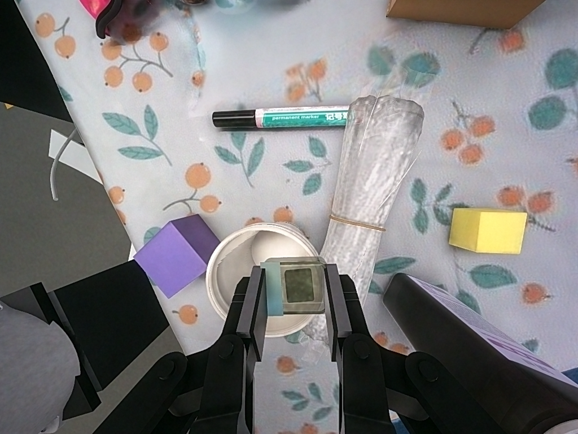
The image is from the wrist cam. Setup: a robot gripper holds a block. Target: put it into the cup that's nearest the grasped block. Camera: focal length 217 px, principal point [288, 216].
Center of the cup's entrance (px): [263, 284]
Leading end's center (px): [296, 279]
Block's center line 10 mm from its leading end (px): [295, 286]
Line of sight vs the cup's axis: 26°
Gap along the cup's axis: 12.7 mm
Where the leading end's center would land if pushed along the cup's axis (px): [297, 271]
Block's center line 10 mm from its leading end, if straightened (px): [295, 287]

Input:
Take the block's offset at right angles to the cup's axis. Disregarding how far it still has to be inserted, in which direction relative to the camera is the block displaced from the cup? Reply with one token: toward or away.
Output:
toward

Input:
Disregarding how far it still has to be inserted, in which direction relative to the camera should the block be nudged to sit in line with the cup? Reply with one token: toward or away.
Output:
away
